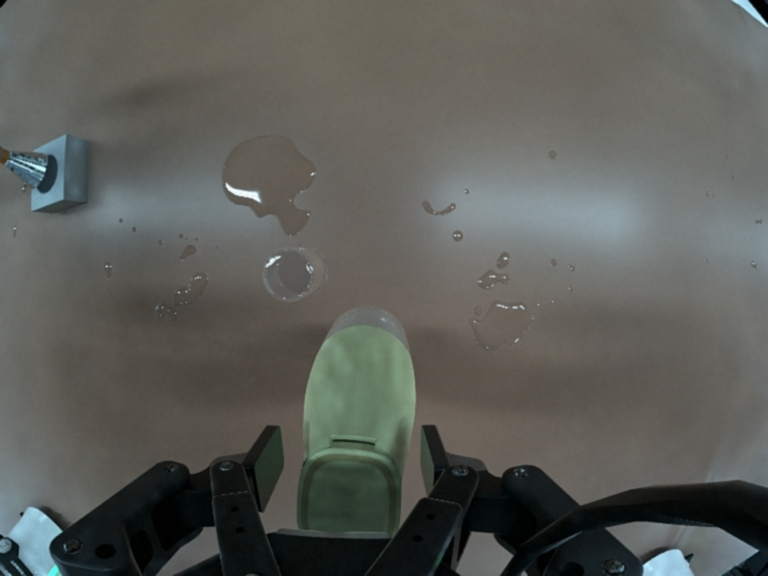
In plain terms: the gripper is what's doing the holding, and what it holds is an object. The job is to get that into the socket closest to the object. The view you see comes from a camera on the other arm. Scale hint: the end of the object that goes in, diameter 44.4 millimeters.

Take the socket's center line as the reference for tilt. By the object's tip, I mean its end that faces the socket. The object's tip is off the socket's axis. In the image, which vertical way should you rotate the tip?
Up
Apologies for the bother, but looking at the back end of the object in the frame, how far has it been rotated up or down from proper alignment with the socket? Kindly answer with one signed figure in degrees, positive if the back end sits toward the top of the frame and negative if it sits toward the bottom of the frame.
+9°
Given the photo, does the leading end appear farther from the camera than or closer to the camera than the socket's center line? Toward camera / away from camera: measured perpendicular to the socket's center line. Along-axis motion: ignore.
Farther
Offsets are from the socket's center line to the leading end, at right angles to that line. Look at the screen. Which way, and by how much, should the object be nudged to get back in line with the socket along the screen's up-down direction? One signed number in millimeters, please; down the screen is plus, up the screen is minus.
+1.9 mm
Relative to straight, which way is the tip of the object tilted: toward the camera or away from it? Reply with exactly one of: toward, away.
toward
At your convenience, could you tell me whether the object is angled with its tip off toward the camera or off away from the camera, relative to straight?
Toward
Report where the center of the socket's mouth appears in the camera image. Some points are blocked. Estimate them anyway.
(46, 174)
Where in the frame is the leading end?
(38, 170)
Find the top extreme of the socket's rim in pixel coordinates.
(51, 154)
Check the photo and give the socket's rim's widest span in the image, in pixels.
39 px
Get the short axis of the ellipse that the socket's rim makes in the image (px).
20 px
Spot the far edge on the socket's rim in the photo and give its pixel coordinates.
(36, 172)
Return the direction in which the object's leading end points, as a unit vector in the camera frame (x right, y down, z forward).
[0.12, 0.09, 0.99]
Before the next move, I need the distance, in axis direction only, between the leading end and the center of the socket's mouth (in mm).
6.2 mm
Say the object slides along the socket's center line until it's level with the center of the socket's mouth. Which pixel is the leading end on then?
(41, 171)
